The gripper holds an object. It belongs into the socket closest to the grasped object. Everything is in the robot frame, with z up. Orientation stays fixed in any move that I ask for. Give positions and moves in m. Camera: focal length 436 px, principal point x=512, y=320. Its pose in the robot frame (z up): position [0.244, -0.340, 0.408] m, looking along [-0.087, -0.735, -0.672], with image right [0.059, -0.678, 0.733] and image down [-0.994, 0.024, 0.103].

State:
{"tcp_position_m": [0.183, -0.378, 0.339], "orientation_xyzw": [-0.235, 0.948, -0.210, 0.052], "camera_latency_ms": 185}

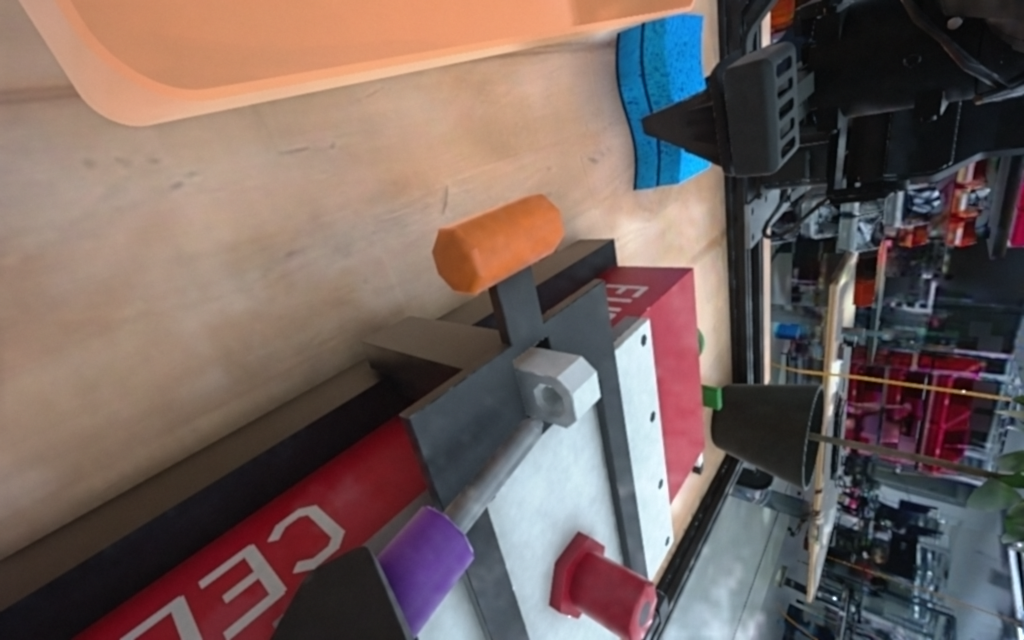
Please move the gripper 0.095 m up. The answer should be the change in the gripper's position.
[0.000, 0.000, 0.095]
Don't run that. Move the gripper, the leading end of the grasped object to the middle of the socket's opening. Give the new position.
[0.187, -0.384, 0.337]
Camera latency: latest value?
185 ms
